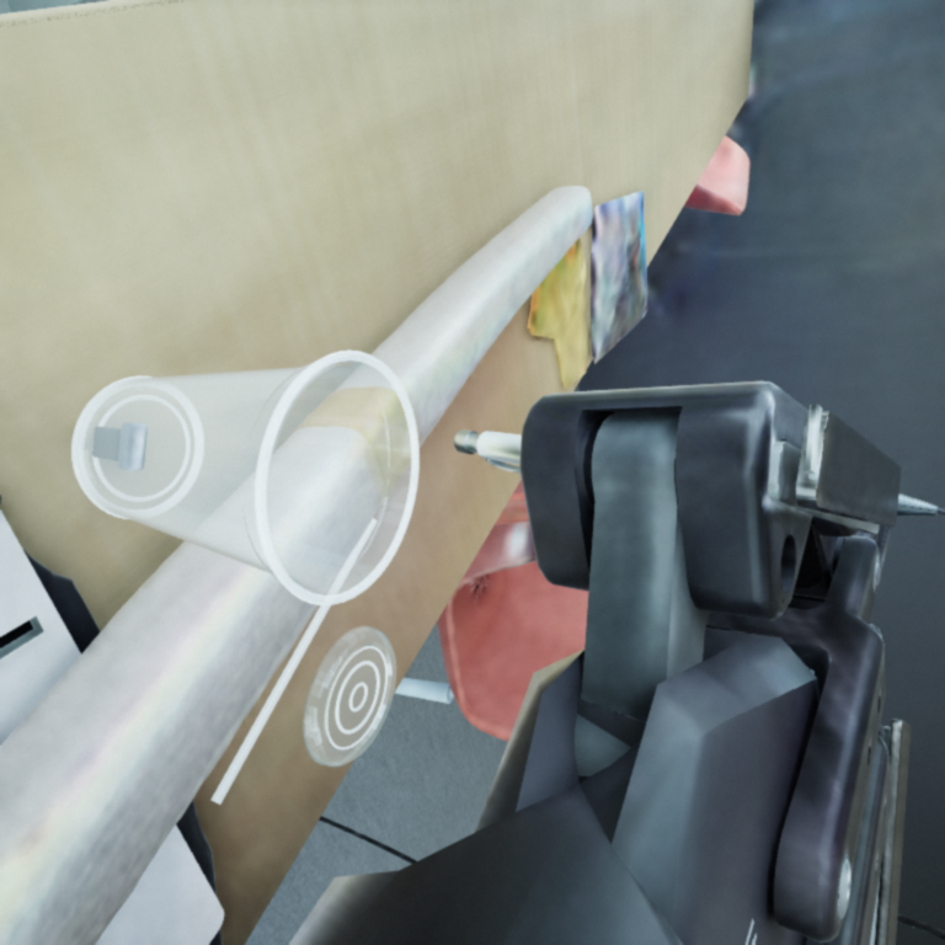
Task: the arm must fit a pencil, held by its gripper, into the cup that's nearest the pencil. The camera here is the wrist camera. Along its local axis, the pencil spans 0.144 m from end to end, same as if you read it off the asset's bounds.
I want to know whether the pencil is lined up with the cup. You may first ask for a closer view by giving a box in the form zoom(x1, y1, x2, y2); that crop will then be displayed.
zoom(130, 80, 720, 670)
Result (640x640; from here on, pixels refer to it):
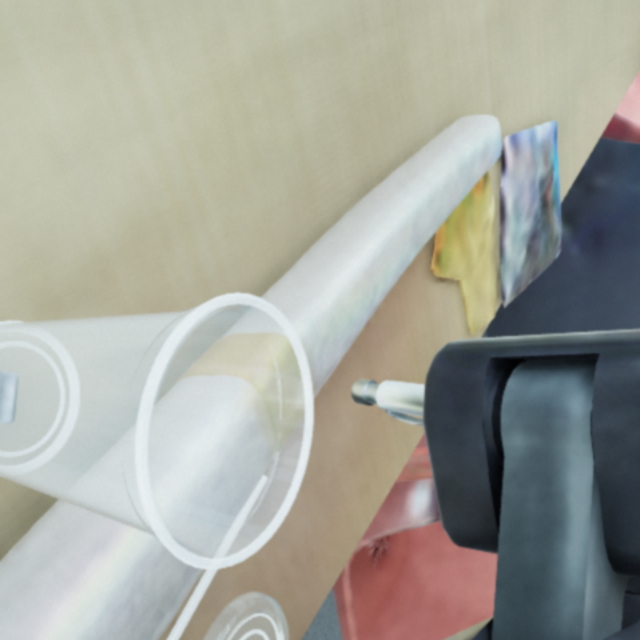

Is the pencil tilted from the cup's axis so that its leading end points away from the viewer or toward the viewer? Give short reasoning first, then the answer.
If it were straight, the pencil would be seen about 63° from end-on
It's seen about 46° from end-on
Its rear end leans 63 - 46 = 17° toward the viewer, so its leading end points away from the viewer
Answer: Away

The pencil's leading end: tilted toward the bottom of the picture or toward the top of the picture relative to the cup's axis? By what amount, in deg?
Up, 2 degrees

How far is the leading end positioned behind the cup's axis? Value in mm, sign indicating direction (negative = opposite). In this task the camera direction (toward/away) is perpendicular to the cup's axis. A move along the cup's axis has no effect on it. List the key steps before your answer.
Leading end at (358, 391), cup at (243, 433)
Gap along the axis ≈ 37.0 mm
Pushed straight in, it lands at (265, 381)
Its miss has a component of 15.5 px away from the viewer
Scale that way ≈ 1.71 px/mm
Offset = 15.5 / 1.71 = 9.1 mm
Answer: 9.1
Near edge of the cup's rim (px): (152, 426)
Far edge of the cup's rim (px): (308, 437)
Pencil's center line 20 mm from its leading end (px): (405, 397)
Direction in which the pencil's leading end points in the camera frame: [-0.73, -0.13, 0.67]
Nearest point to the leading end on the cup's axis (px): (338, 446)
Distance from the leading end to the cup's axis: 20.7 mm
